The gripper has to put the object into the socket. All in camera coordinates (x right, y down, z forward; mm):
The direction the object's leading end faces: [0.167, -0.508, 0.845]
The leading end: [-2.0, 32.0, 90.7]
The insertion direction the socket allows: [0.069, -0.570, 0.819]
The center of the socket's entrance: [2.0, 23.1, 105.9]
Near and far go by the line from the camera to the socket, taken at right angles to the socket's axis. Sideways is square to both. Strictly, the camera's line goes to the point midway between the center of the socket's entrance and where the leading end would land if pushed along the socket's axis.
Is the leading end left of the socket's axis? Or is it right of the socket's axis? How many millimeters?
2.9 mm left

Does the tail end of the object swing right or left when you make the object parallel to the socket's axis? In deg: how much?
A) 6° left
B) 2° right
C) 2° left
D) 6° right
D

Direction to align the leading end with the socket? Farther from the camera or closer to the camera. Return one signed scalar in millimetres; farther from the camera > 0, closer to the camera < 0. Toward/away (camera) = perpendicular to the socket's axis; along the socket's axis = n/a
1.2

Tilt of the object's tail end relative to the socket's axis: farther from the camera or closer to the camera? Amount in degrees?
3° closer
